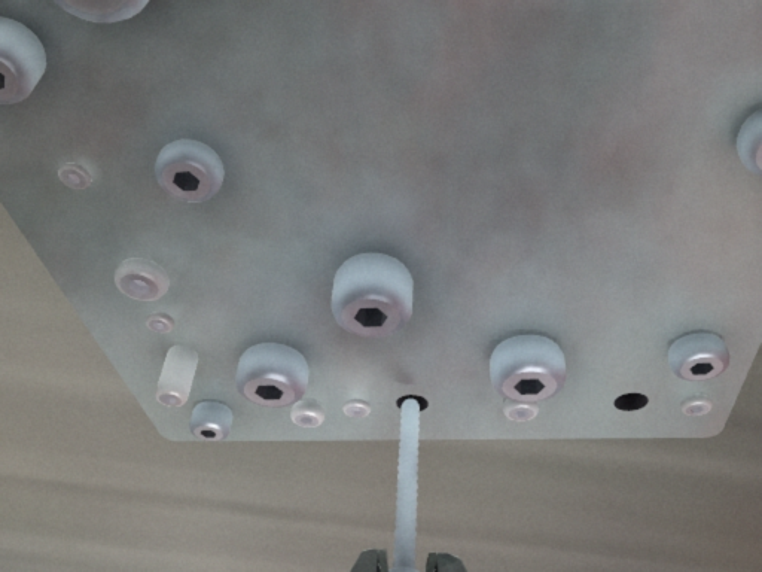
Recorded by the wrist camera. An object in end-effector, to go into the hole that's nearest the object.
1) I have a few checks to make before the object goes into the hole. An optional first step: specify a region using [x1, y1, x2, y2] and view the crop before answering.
[250, 272, 550, 572]
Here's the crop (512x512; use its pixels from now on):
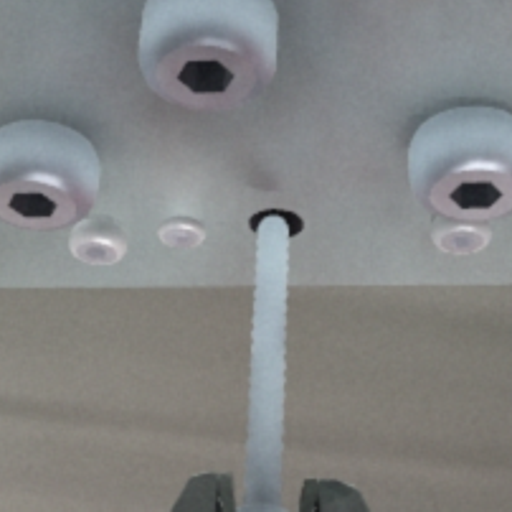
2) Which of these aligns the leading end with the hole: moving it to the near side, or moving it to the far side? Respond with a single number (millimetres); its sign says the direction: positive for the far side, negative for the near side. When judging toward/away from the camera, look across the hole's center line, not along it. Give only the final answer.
7.6
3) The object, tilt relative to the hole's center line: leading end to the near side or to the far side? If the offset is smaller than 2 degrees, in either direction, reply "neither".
far side
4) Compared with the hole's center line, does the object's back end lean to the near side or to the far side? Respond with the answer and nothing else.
near side
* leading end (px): (273, 225)
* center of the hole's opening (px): (276, 224)
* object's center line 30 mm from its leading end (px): (264, 458)
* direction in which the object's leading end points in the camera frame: [0.06, -0.51, 0.86]
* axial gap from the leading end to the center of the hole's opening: 5.0 mm
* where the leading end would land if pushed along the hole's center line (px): (274, 185)
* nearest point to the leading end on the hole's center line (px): (275, 263)
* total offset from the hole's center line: 7.7 mm
